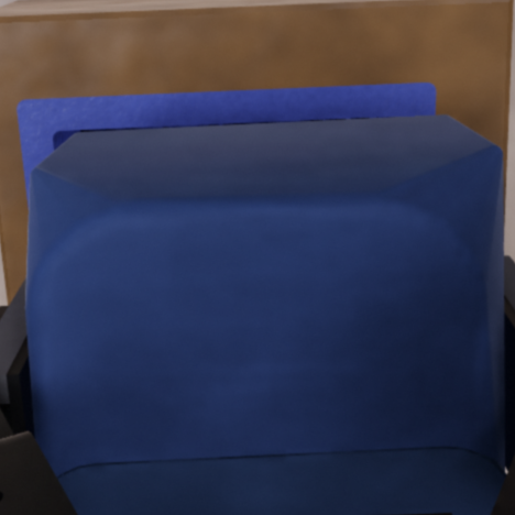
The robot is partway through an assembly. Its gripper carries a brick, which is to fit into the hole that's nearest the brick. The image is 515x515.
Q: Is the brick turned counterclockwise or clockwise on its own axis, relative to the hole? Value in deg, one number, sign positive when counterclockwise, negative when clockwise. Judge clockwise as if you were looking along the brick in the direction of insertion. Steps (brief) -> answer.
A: Across its leading end, its midline runs from (88, 316) to (452, 299)
Matched to the hole, that would run from (87, 315) to (452, 300)
So it's rolled about 0°
Final answer: 0
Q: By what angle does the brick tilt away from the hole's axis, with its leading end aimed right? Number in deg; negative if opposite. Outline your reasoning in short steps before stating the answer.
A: Leading end at (270, 307)
50 mm back along its center line: (281, 445)
If it were straight, that would be at (287, 471)
The difference has a component of 4.2 px left
At about 8.02 px/mm, that's 4.2 / 8.02 = 0.5 mm
Its tail end leans asin(0.5 / 50) = 1° that way, so its leading end points right
Final answer: +1
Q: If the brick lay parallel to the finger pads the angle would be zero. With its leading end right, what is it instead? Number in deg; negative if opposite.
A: 0
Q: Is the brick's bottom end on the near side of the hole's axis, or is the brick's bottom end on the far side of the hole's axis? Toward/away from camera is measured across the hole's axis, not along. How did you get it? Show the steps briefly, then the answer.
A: Leading end at (270, 307), hole at (236, 290)
Gap along the axis ≈ 18.6 mm
Pushed straight in, it lands at (266, 269)
Its miss has a component of 19.5 px to the near side
Scale that way ≈ 4.71 px/mm
Offset = 19.5 / 4.71 = 4.1 mm
Final answer: Near side
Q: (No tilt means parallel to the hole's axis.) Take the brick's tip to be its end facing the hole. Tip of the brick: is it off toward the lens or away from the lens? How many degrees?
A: Away from the lens, 4°
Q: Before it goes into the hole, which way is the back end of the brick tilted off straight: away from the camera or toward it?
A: The back end is tilted 4° toward the camera.
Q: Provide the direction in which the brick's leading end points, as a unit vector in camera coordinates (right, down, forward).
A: [-0.01, -0.21, 0.98]
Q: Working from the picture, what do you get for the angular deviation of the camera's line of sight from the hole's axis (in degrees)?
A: 23
